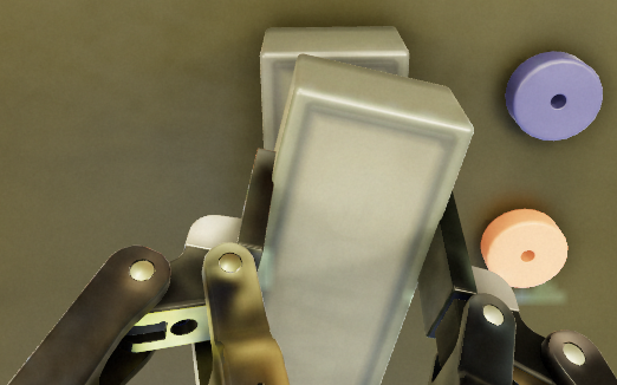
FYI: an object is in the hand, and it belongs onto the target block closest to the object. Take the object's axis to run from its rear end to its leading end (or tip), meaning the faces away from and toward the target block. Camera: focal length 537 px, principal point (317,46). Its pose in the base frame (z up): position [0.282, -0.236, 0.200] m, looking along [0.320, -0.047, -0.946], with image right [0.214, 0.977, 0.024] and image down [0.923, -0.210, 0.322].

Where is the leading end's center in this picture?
(327,229)
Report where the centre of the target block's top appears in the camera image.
(334,211)
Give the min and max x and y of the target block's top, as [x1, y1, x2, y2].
[258, 50, 411, 343]
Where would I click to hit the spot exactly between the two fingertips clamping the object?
(347,185)
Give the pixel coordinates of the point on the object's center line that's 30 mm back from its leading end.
(329,292)
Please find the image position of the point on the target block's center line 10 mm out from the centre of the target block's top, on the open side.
(335,228)
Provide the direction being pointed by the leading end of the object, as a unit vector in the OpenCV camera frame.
[0.00, -0.31, 0.95]
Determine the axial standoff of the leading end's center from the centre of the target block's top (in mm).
9 mm
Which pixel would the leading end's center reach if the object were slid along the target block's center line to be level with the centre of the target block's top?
(326,213)
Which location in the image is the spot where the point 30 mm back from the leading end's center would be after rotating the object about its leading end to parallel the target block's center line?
(331,293)
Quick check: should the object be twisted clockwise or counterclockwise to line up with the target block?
counterclockwise
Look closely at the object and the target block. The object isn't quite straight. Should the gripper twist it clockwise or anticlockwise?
anticlockwise
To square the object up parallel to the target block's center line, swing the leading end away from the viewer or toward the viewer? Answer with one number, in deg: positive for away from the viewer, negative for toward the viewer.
-1
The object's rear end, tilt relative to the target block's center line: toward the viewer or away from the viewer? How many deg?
Toward, 1°
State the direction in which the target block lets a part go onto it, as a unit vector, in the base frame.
[0.00, 0.00, -1.00]
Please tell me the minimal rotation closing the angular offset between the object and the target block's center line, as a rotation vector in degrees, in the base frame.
[-1, 1, 0]
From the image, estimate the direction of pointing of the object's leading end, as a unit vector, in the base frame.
[0.02, 0.02, -1.00]
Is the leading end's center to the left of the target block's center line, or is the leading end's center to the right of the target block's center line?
Left
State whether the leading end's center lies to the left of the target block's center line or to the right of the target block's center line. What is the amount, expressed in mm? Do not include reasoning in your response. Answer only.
Left, 3 mm
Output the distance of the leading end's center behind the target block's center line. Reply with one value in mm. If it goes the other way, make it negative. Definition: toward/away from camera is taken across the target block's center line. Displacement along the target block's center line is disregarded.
1
